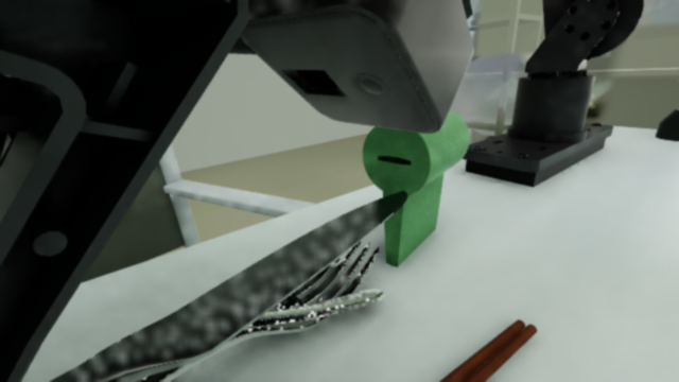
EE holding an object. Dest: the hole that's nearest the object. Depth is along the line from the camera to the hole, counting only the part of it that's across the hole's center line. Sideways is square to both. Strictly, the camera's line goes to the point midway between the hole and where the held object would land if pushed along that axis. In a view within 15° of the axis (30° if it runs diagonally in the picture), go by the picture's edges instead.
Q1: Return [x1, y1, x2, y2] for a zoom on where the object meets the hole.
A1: [320, 120, 510, 310]
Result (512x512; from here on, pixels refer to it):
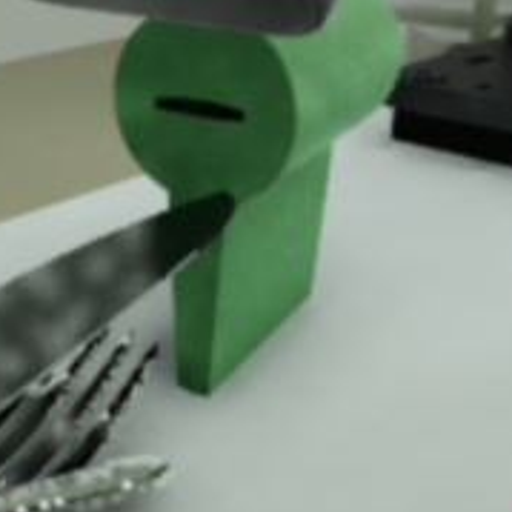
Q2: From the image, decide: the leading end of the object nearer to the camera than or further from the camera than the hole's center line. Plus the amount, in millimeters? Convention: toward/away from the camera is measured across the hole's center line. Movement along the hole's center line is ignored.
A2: Nearer, 3.8 mm
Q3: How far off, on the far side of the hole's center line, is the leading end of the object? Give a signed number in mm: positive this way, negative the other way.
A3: -3.8
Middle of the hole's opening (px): (197, 108)
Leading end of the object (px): (229, 193)
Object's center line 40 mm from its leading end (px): (72, 295)
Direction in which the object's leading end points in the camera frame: [0.65, -0.32, 0.69]
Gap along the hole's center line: 10.3 mm
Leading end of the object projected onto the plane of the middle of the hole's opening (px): (258, 174)
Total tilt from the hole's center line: 2 degrees
